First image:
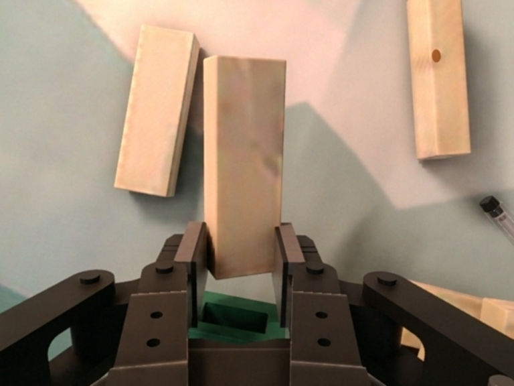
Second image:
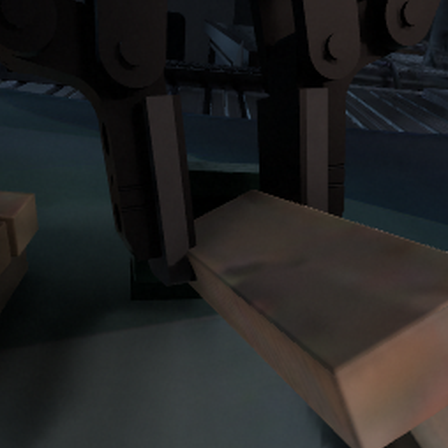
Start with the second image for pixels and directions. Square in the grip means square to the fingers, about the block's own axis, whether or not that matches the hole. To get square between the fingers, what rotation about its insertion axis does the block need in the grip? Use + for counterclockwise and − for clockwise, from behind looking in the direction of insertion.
-20°

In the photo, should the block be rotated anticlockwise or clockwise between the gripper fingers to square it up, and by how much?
It should be rotated 20° clockwise between the fingers.

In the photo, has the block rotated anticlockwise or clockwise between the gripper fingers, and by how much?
It has rotated 20° anticlockwise between the fingers.

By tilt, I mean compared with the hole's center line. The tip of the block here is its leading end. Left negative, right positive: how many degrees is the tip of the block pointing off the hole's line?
-8°

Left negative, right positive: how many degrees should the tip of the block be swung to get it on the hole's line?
8°

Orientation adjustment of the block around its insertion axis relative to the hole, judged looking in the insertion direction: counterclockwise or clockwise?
clockwise

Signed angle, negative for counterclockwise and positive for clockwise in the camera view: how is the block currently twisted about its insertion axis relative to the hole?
-27°

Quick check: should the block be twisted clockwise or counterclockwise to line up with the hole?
clockwise
